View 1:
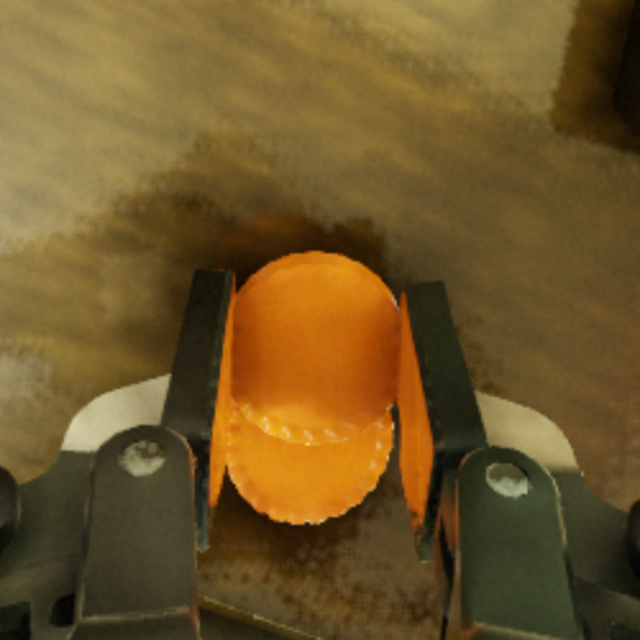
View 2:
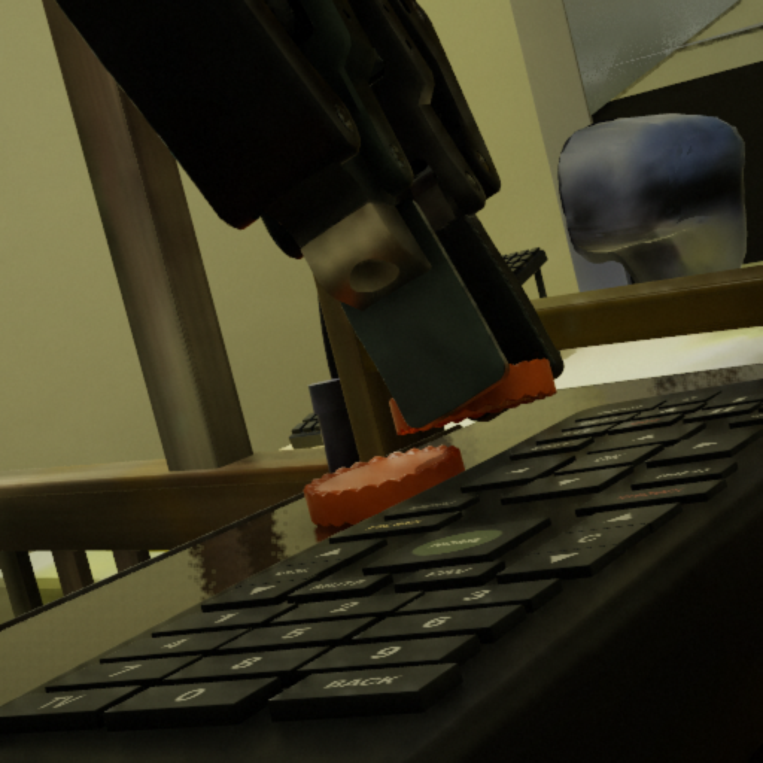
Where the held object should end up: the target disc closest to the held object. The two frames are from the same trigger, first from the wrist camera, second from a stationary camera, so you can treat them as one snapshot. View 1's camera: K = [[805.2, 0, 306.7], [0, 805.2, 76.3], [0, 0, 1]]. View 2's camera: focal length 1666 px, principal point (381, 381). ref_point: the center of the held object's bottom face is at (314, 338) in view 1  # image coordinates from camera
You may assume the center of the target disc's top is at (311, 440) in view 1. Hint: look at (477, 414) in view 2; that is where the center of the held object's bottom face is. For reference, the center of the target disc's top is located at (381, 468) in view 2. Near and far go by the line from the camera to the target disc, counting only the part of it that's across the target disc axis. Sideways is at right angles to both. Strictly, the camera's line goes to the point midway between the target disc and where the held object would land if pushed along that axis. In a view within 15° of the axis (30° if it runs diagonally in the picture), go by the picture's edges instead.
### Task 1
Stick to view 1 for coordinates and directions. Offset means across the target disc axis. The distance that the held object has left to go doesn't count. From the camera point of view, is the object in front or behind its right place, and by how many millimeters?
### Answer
In front, 19.8 mm

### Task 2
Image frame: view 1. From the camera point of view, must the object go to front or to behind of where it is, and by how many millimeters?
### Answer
To behind, 19.8 mm
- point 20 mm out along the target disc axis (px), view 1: (334, 500)
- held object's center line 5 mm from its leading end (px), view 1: (314, 350)
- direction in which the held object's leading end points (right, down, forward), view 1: [0.00, -0.09, 1.00]
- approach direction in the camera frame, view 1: [-0.19, -0.03, 0.98]
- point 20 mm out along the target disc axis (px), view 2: (355, 370)
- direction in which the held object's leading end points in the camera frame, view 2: [0.25, 0.97, -0.08]
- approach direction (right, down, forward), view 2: [0.25, 0.96, 0.11]
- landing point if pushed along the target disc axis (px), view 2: (485, 446)
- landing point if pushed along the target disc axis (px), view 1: (307, 326)

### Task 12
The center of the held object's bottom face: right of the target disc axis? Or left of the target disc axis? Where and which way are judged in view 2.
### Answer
right

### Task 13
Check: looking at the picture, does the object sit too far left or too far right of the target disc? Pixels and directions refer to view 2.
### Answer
Too far right
